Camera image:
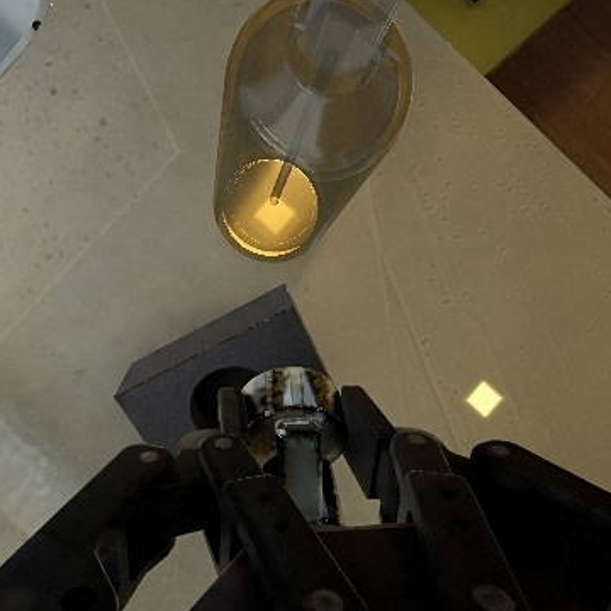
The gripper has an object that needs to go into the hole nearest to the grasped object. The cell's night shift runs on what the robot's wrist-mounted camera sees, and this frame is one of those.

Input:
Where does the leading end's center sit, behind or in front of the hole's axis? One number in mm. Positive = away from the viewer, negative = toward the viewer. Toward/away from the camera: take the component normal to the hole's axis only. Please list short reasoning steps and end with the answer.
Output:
Leading end at [287, 402], hole at [234, 408]
Gap along the axis ≈ 25.2 mm
Pushed straight in, it lands at [282, 375]
Its miss has a component of 29.4 px toward the viewer
Scale that way ≈ 2.24 px/mm
Offset = 29.4 / 2.24 = 13.1 mm
Answer: -13.1
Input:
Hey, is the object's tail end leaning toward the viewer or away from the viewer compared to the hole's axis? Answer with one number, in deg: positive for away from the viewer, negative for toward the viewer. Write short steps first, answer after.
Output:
If it were straight, the object would be seen about 26° from end-on
It's seen about 47° from end-on
Its tail end leans 47 - 26 = 21° away from the viewer, so its leading end points toward the viewer
Answer: 21
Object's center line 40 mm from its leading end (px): [298, 500]
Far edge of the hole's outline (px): [238, 446]
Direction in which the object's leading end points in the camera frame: [0.01, -0.72, 0.69]
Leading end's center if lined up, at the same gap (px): [233, 438]
